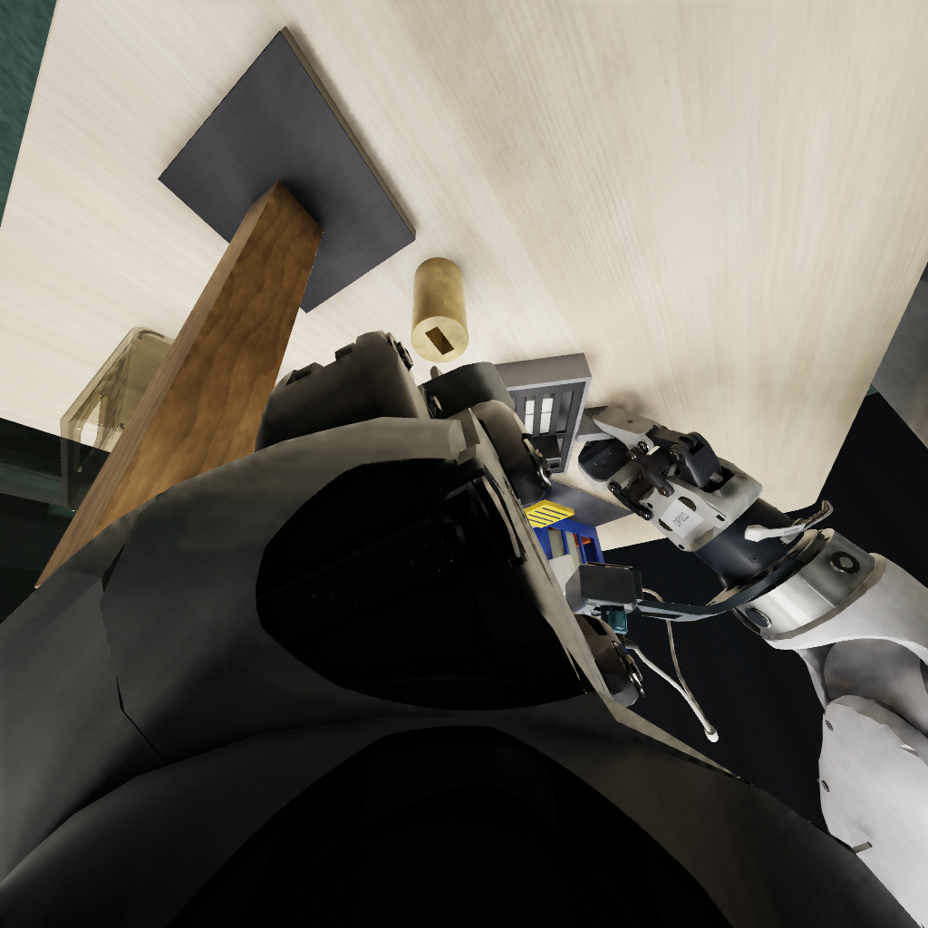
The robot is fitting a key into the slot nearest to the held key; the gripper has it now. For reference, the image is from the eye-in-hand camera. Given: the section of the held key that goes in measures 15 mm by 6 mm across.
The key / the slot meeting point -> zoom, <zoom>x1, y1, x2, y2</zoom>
<zoom>390, 290, 490, 390</zoom>
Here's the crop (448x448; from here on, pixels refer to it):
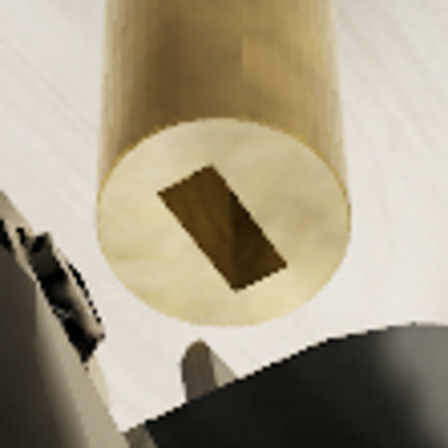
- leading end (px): (217,364)
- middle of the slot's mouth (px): (224,230)
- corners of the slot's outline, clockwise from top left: (155,193), (212,162), (289,266), (234,293)
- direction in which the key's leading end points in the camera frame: [-0.20, -0.86, 0.47]
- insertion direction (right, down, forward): [-0.05, -0.86, 0.51]
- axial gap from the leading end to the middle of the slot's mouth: 17 mm
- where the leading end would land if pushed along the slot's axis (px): (216,259)

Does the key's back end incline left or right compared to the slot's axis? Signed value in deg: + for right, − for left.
8.8

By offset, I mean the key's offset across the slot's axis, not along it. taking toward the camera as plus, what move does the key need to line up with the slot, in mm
+4 mm

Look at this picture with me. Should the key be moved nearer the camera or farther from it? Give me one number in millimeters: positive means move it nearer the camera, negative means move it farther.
+4 mm

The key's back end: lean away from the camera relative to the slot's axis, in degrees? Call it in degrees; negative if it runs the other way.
2.1
